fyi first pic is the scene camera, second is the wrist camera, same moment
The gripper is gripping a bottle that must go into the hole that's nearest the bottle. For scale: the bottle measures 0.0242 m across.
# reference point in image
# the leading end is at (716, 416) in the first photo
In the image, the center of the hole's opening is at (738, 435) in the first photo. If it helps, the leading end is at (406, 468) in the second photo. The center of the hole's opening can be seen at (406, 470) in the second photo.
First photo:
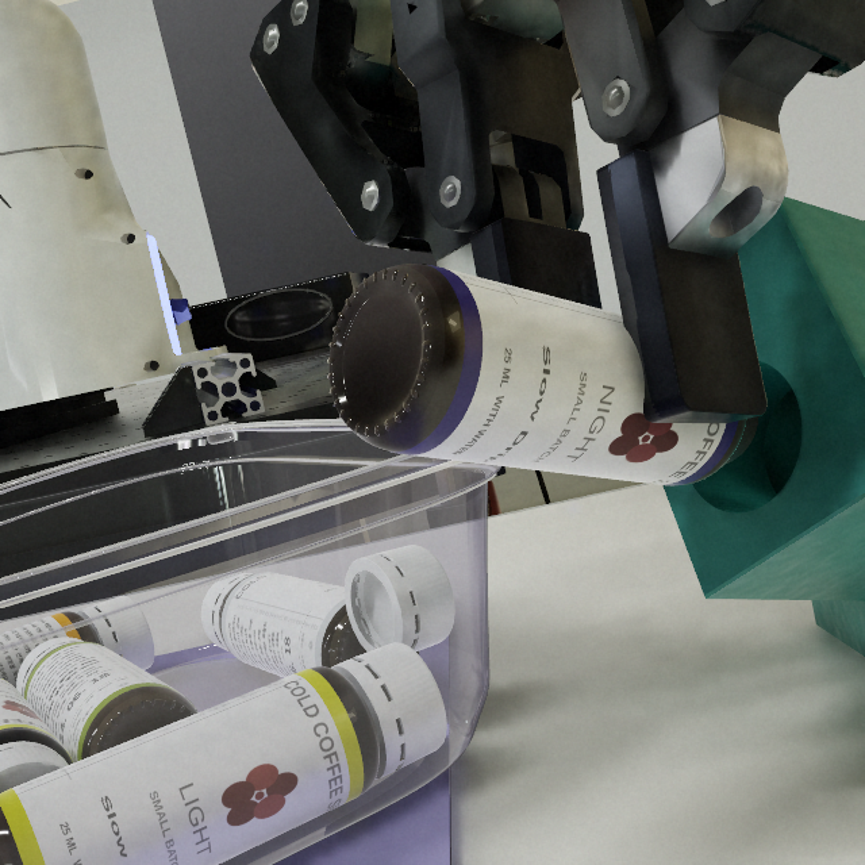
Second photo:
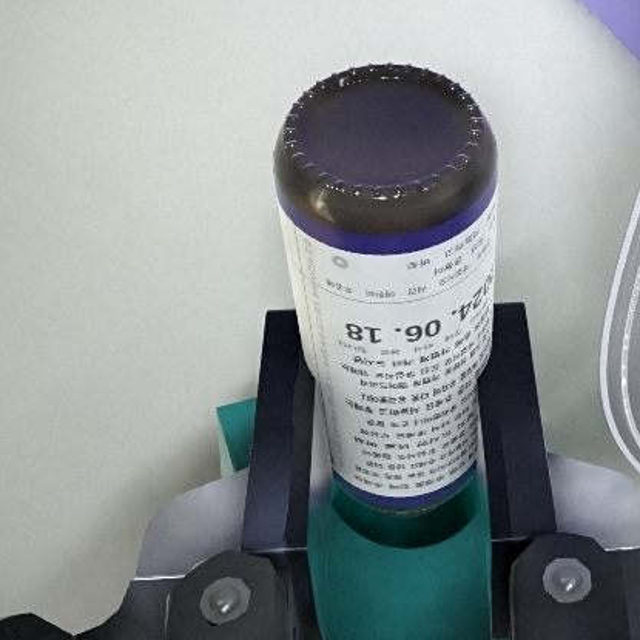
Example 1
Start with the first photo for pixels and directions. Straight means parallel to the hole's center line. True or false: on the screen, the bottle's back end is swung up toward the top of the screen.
True

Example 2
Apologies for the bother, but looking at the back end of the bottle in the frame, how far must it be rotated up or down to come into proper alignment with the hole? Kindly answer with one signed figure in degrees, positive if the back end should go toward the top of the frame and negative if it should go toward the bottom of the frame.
-2°

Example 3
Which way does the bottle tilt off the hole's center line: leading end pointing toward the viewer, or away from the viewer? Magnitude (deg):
7° away

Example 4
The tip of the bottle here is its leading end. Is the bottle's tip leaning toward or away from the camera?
It's leaning away from the camera.
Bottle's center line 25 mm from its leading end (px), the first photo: (615, 397)
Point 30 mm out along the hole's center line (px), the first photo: (602, 418)
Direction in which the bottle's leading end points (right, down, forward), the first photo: [0.76, 0.10, 0.64]
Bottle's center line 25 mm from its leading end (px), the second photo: (400, 373)
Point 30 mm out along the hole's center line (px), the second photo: (425, 360)
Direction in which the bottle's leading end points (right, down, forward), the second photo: [-0.02, 0.69, 0.72]
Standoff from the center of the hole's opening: 5.3 mm
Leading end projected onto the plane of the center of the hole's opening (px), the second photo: (403, 486)
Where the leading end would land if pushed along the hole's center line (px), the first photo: (738, 419)
